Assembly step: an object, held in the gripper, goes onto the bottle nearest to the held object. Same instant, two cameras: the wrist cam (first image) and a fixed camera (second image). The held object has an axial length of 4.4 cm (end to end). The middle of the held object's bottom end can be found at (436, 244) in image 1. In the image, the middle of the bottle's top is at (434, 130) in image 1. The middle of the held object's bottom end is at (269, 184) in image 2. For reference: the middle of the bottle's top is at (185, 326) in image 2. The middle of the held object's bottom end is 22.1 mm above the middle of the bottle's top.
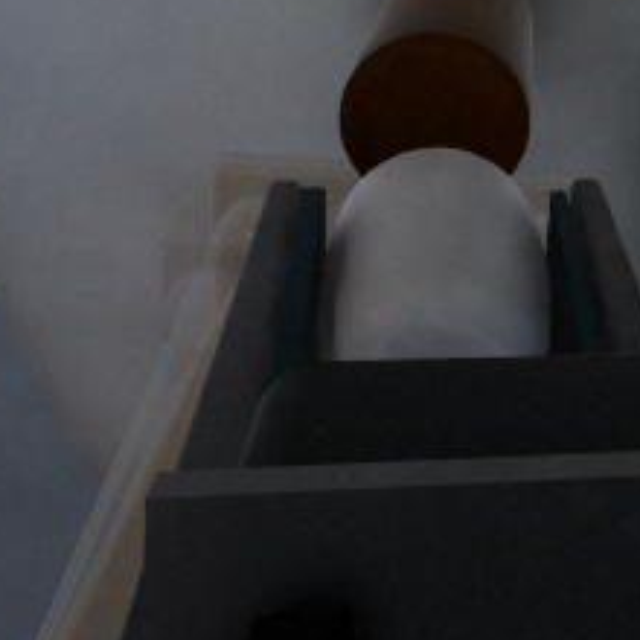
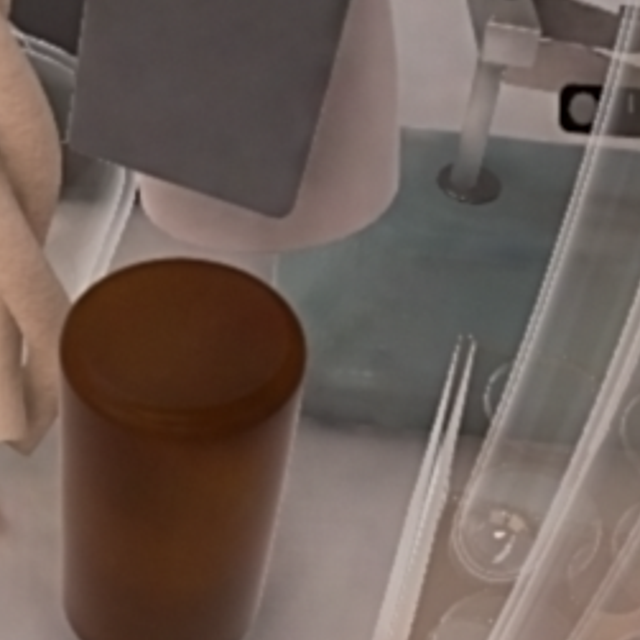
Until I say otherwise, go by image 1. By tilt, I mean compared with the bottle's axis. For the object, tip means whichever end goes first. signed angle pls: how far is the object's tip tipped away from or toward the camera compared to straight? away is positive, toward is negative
+10°
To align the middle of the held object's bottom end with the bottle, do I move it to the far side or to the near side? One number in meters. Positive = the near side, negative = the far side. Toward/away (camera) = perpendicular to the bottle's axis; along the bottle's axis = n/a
+0.008
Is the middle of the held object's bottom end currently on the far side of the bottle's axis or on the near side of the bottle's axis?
Far side
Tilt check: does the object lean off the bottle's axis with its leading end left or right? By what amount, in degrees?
Left, 3°
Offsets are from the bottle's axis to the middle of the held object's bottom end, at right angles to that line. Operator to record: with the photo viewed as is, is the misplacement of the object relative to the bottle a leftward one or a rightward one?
Rightward
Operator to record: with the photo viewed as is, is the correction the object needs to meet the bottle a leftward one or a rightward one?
Leftward
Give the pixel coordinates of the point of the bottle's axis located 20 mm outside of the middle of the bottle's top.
(423, 186)
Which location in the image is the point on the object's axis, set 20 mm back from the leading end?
(435, 301)
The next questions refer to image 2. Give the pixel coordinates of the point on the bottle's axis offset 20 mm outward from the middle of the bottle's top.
(194, 196)
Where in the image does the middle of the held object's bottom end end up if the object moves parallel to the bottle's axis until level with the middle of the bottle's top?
(252, 330)
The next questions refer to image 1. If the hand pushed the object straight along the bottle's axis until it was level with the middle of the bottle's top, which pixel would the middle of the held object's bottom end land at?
(446, 176)
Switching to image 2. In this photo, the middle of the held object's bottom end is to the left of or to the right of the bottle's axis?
Right
